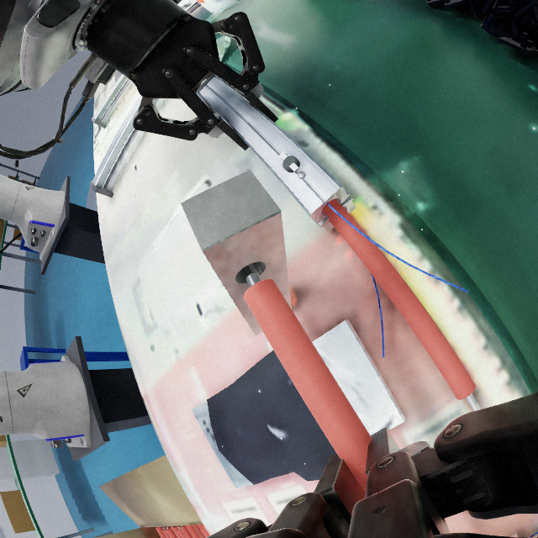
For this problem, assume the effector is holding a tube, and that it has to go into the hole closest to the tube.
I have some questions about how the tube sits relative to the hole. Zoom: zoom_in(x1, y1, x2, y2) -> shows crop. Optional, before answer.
zoom_in(170, 210, 330, 370)
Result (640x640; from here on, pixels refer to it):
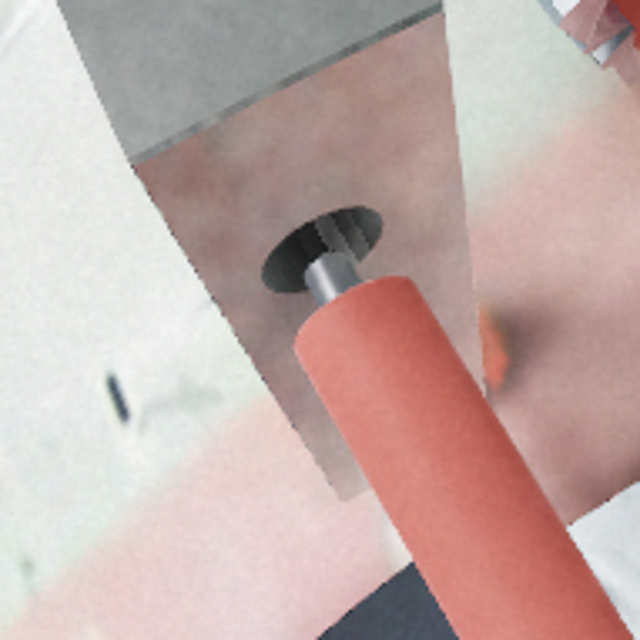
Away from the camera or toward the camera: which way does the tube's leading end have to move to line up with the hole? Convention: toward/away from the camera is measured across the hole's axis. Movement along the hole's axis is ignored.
Away
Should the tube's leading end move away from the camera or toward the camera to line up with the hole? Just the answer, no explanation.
Away
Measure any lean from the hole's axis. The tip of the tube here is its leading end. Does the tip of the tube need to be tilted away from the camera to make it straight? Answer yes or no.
yes
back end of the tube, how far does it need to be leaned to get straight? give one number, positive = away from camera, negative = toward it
-5°
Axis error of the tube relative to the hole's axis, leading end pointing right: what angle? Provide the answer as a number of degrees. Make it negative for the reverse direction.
-1
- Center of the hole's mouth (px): (323,251)
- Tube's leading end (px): (322,262)
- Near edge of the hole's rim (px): (306,222)
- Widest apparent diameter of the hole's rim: 136 px
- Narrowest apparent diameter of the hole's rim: 64 px
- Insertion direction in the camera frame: [-0.47, -0.76, 0.45]
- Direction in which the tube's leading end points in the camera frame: [-0.49, -0.79, 0.37]
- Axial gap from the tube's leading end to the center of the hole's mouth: 3.4 mm
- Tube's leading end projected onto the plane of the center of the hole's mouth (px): (308,238)
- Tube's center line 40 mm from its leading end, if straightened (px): (510,591)
